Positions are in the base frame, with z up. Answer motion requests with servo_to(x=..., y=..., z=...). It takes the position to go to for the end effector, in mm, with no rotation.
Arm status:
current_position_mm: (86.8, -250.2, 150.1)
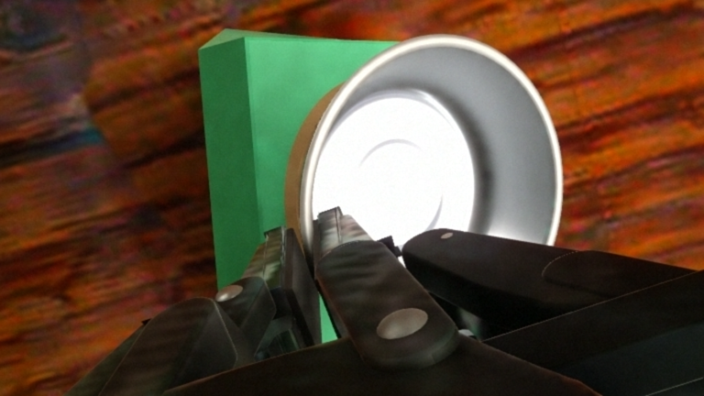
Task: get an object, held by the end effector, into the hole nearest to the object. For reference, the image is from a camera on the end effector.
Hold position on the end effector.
servo_to(x=86.8, y=-250.2, z=150.1)
